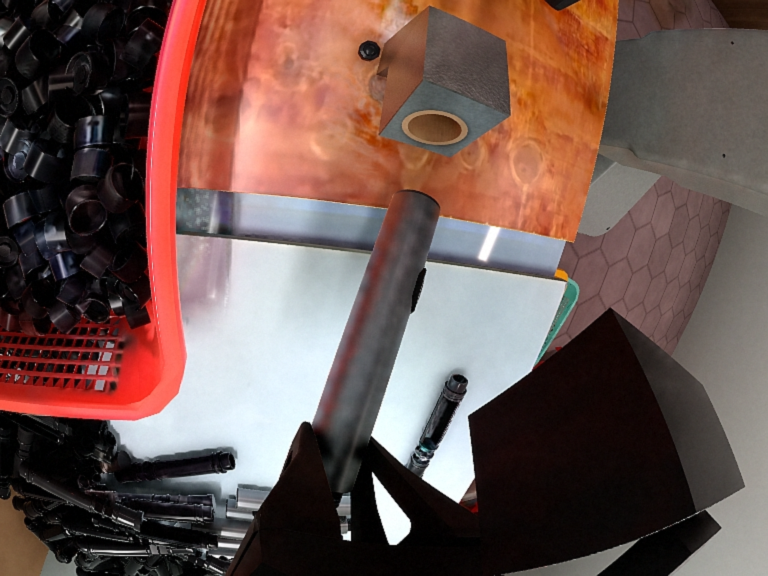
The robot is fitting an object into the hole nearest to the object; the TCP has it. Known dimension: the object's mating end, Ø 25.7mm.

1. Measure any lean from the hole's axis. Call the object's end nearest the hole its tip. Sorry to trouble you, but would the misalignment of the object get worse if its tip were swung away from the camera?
Yes

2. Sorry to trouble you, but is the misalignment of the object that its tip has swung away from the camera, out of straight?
Yes

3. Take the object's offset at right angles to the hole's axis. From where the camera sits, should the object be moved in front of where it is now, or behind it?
in front

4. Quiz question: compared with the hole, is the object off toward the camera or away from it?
Away from it

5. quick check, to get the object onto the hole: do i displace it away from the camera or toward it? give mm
toward the camera, 15.8 mm

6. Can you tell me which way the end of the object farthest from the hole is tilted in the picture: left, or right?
Left

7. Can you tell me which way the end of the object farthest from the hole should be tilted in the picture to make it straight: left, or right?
Right

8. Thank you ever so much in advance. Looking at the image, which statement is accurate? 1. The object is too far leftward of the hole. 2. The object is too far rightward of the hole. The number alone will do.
1
